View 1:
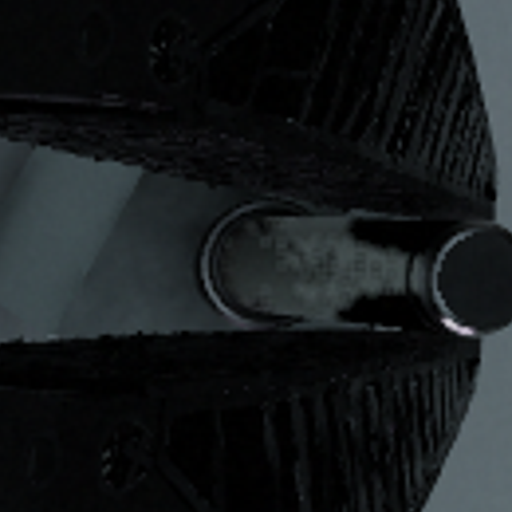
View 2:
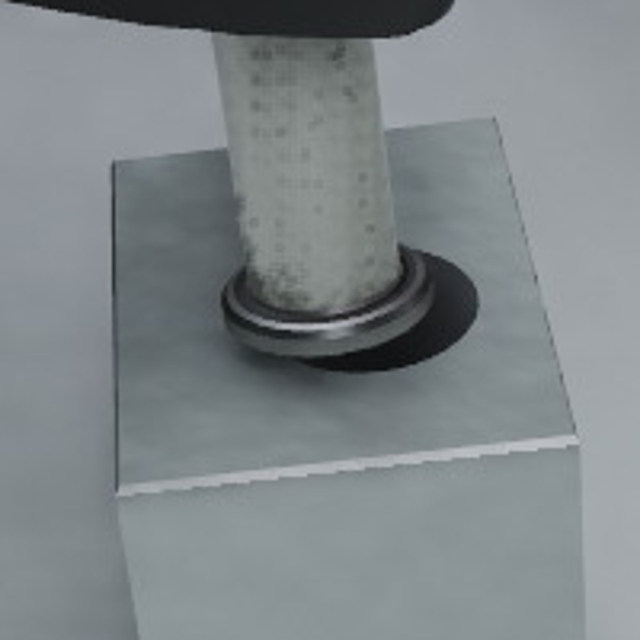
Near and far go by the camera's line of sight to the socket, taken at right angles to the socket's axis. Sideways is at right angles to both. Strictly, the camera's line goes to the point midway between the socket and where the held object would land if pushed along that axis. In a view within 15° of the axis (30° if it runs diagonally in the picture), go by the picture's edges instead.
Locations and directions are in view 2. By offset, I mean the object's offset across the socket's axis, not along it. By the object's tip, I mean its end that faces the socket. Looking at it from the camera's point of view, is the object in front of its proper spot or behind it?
front
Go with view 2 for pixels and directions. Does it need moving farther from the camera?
Yes.
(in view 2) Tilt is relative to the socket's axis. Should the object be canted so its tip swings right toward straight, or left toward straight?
Left
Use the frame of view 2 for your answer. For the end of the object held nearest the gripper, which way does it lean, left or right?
left
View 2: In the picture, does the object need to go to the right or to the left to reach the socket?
It needs to go to the right.
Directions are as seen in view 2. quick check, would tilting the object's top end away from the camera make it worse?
yes
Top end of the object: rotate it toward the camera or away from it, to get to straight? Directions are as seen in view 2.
Toward
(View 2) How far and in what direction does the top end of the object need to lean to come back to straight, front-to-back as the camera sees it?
6.1° toward the camera
